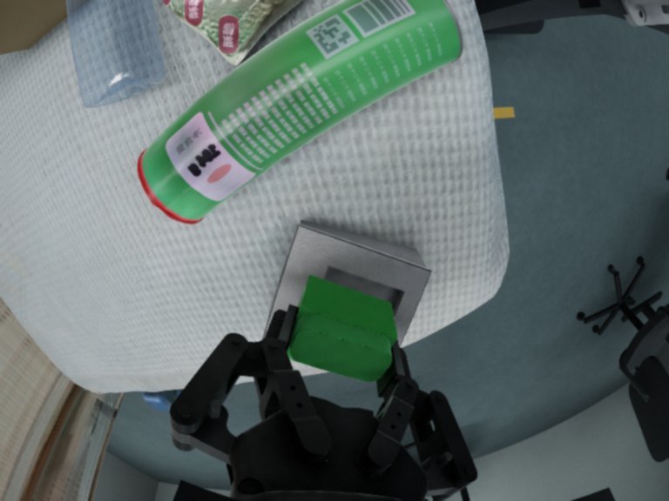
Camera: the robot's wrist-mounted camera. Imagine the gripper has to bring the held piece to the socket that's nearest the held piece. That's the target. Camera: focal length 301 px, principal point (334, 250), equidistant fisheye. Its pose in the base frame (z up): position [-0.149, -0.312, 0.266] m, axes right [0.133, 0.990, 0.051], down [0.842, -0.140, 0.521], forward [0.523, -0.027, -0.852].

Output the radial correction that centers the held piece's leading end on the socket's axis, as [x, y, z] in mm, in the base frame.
[1.6, 12.9, 0.9]
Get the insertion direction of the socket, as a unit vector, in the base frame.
[0.42, 0.01, -0.91]
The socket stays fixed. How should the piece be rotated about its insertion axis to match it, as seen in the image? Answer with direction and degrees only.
counterclockwise 2 degrees
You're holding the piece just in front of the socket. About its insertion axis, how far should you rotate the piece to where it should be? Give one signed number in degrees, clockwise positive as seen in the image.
-2°
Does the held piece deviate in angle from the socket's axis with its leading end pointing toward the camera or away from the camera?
toward
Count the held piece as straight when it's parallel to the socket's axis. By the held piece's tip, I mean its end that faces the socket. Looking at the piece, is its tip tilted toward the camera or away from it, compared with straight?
toward
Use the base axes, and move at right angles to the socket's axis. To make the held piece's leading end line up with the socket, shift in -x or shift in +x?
+x
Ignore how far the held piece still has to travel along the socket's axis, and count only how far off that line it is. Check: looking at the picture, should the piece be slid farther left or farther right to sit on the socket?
Farther right
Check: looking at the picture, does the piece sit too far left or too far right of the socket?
Too far left
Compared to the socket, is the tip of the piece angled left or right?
Right.
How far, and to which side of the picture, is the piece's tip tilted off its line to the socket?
2° to the right
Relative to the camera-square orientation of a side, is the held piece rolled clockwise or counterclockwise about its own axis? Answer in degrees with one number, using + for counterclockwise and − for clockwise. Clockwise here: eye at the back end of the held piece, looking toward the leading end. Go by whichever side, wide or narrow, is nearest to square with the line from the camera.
-17
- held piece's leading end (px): (336, 320)
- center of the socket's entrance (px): (353, 314)
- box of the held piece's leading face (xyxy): [286, 274, 391, 358]
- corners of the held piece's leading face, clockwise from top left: (309, 274), (391, 302), (359, 358), (286, 335)
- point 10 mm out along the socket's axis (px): (354, 318)
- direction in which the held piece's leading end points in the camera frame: [0.05, -0.40, 0.92]
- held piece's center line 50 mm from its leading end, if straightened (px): (335, 350)
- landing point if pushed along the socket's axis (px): (336, 314)
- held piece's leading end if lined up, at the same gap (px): (354, 320)
